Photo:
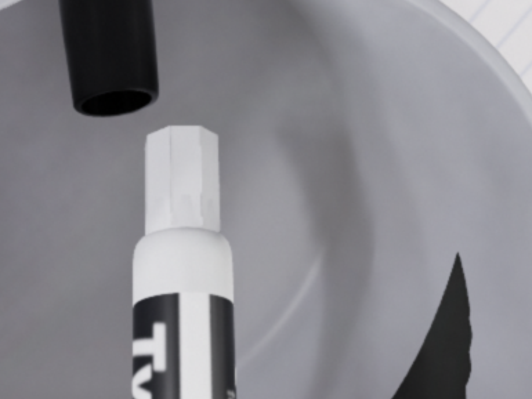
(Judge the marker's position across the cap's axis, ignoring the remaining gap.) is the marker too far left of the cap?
no
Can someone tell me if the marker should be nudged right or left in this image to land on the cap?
It should be nudged left.
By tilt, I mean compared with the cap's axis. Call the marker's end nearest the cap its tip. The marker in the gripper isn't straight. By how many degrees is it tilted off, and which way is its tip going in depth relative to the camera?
10°, tip away from the camera
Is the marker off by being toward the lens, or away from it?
Toward the lens, 8.0 mm.
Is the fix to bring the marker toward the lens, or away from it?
Away from the lens, 8.0 mm.
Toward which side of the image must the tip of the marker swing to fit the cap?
Left
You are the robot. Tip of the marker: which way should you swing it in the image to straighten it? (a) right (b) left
b
